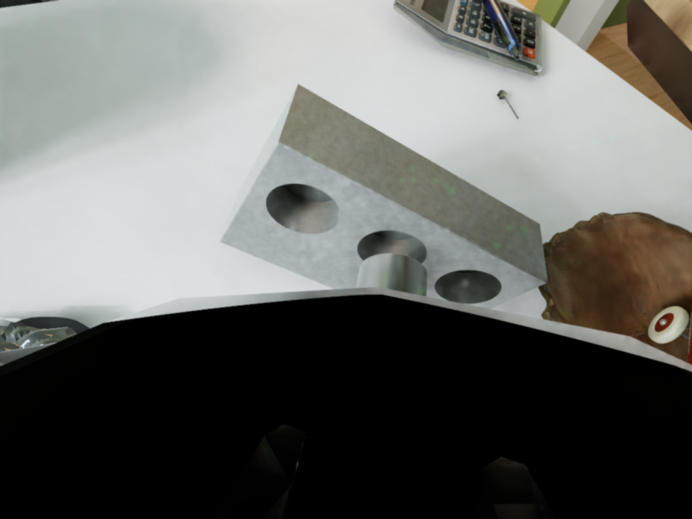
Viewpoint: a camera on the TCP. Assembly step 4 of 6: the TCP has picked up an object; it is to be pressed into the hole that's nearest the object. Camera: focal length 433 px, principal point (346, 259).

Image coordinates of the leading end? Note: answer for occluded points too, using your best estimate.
(393, 271)

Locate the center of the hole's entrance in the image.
(391, 252)

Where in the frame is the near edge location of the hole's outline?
(393, 230)

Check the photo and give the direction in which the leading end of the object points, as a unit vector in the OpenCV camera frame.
[0.15, -0.83, 0.53]

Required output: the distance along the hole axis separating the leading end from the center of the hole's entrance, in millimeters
12

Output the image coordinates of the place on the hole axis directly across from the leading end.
(389, 276)

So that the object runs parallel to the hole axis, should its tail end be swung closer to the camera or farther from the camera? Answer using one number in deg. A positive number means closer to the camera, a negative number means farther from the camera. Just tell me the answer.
+1.8

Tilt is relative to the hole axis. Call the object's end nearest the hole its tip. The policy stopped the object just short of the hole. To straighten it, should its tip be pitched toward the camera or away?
Its tip should be pitched away from the camera.

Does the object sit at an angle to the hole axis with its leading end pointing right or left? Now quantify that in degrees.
0.5 degrees right

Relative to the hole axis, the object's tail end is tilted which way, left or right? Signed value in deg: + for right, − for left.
-0.5

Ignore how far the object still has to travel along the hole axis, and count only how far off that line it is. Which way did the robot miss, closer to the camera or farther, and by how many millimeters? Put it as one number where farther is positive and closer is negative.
-4 mm

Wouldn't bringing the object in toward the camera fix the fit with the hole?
No
